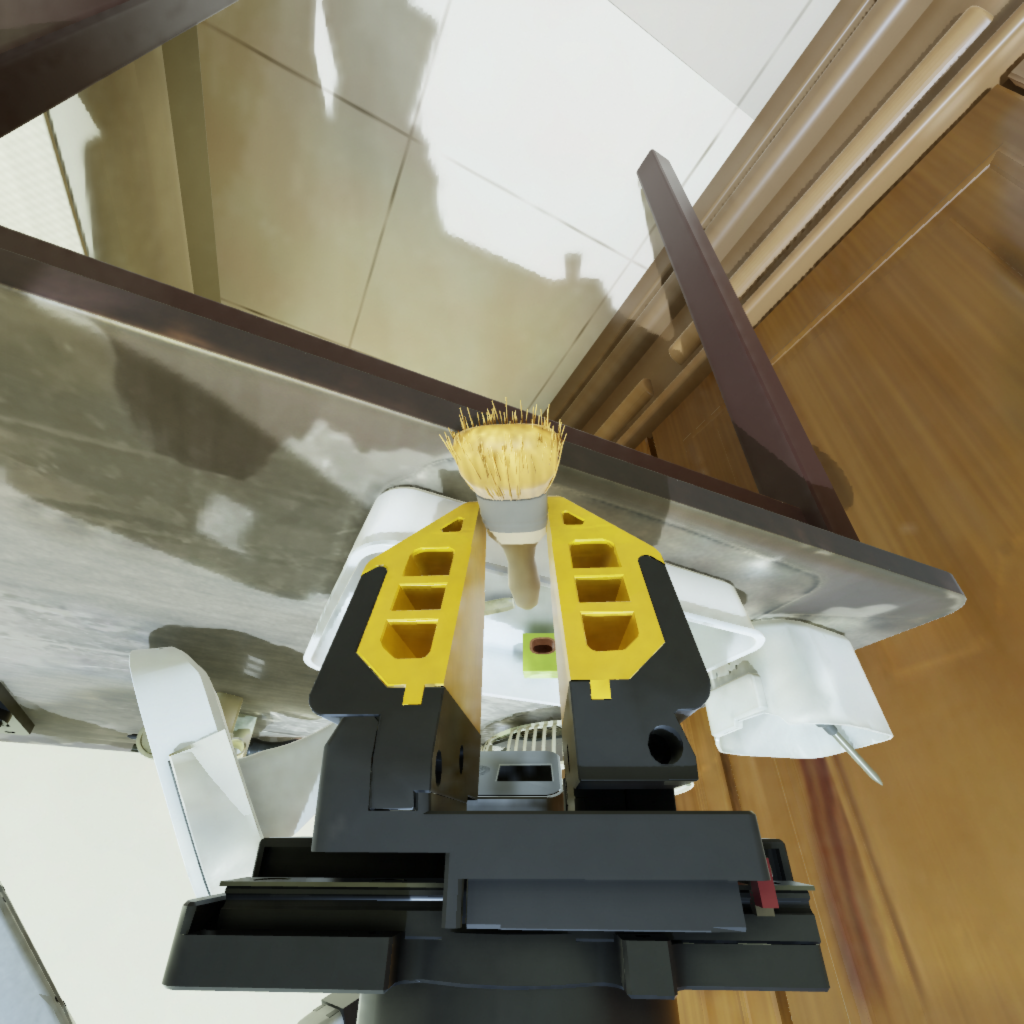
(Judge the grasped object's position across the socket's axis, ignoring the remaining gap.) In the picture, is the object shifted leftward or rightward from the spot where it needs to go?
It's shifted leftward.
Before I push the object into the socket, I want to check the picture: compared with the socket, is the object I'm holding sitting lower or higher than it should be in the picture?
lower
